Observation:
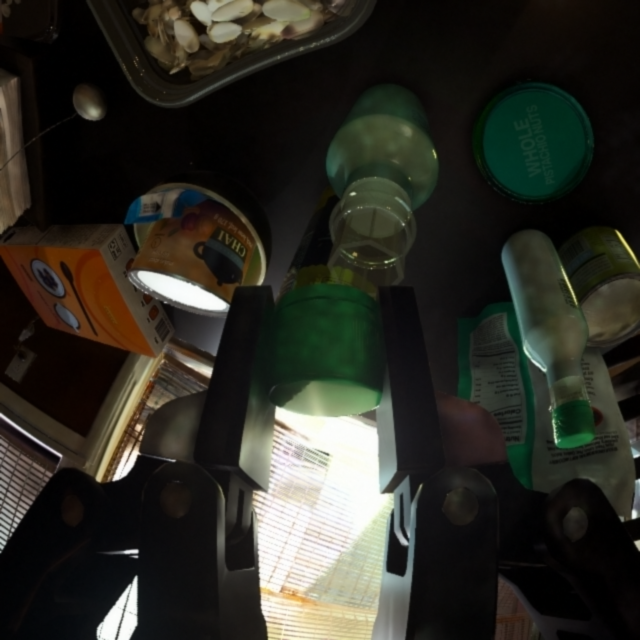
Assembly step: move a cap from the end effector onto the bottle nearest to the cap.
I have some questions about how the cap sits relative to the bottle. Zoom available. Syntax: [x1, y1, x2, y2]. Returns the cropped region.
[190, 230, 430, 470]
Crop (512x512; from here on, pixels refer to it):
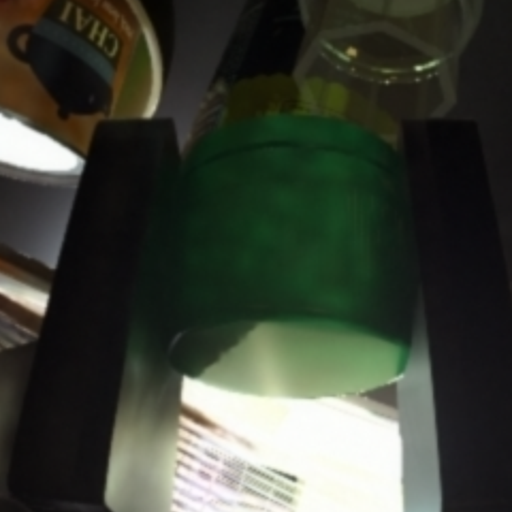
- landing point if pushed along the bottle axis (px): (321, 81)
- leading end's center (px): (293, 187)

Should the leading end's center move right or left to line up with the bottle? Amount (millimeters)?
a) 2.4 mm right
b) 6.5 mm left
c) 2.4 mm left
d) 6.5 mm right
d

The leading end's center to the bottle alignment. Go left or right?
right
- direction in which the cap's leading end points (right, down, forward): [0.04, -0.83, 0.56]
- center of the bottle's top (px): (374, 87)
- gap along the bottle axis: 17.3 mm

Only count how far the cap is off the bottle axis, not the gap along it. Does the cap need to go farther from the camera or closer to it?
Closer to the camera, by 0.8 mm.

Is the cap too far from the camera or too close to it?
Too far from the camera, by 0.8 mm.

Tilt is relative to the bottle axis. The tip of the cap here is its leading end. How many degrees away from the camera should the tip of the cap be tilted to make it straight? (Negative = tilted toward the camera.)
5°

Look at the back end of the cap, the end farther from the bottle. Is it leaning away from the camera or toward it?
Away
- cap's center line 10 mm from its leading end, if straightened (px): (273, 264)
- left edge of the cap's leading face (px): (178, 179)

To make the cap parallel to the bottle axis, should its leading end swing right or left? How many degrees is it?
10° right
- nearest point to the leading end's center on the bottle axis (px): (355, 195)
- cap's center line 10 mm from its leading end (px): (291, 271)
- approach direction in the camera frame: [0.21, -0.75, 0.62]
